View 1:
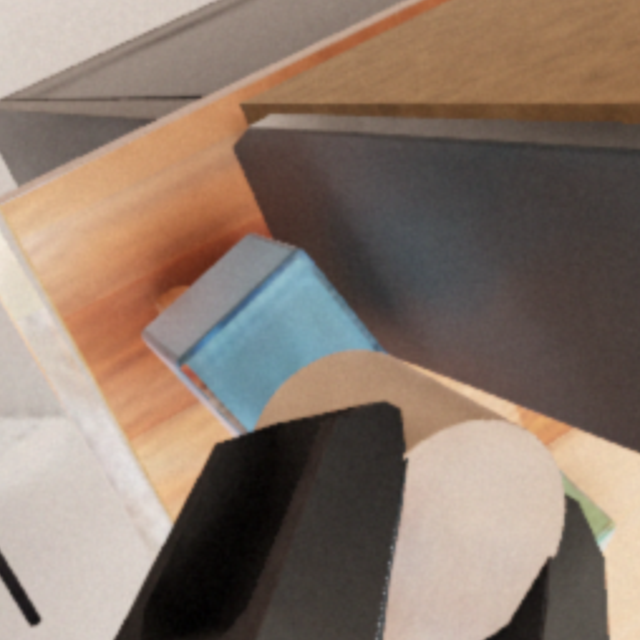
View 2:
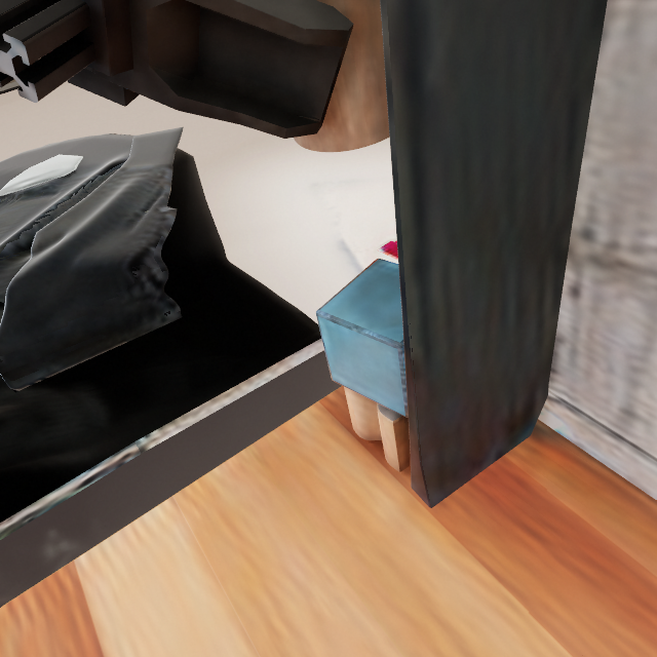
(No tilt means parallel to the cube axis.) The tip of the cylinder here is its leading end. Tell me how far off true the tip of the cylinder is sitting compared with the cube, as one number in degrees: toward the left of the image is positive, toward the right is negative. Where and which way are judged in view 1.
4°
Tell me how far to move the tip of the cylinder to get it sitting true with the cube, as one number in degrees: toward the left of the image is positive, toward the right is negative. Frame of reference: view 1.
-4°
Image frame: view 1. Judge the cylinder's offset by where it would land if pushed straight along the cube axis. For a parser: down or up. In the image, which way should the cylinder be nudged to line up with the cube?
up
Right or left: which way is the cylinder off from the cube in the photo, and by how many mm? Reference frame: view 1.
Left, 9.4 mm
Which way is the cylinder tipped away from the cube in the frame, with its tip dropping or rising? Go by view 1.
rising
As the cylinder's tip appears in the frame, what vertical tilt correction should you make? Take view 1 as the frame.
Tip tilted down
